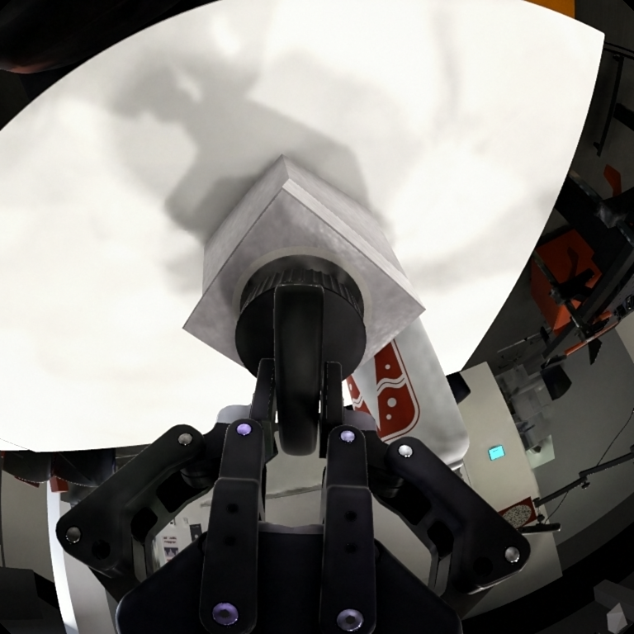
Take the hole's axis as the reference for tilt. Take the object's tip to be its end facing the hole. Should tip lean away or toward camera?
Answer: toward

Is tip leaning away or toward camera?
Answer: away

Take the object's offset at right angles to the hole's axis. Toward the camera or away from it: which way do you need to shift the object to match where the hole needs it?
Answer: Toward

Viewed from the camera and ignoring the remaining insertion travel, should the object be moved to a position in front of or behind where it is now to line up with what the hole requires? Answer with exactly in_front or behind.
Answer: in_front

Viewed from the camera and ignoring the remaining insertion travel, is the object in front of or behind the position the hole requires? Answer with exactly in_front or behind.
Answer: behind
